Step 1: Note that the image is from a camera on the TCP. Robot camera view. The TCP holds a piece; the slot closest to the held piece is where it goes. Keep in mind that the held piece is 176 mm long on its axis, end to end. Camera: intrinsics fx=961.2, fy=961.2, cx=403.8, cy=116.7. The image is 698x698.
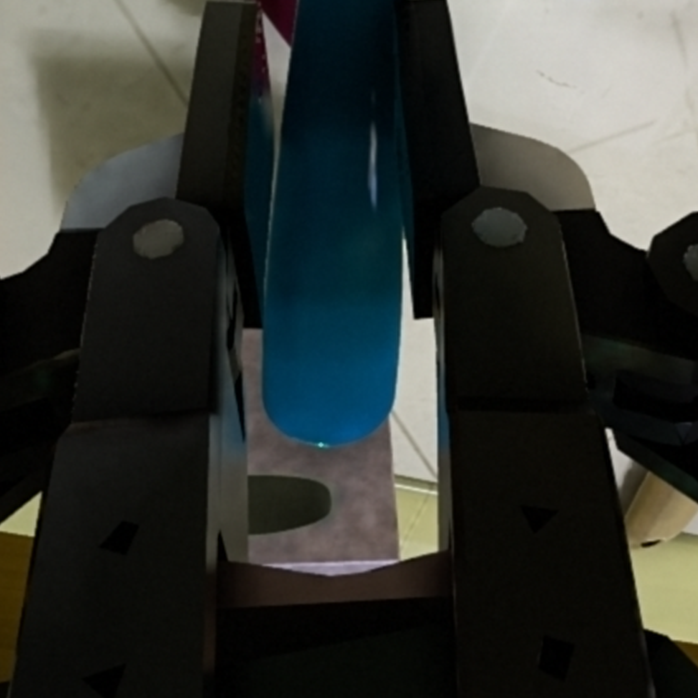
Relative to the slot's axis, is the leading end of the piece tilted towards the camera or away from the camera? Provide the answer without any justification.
towards
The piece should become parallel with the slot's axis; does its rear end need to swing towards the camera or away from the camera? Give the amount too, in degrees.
towards, 4°
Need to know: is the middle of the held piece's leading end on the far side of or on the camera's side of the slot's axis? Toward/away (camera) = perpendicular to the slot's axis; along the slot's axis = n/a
far side
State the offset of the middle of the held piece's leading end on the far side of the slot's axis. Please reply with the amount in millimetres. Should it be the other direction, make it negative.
4.0
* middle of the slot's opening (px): [255, 504]
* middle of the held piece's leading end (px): [327, 438]
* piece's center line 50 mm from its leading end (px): [339, 209]
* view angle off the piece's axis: 40°
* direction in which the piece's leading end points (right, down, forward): [-0.08, 0.85, 0.52]
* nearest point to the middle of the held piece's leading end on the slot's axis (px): [253, 460]
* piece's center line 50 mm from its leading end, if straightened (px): [337, 223]
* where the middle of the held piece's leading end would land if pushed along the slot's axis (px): [325, 481]
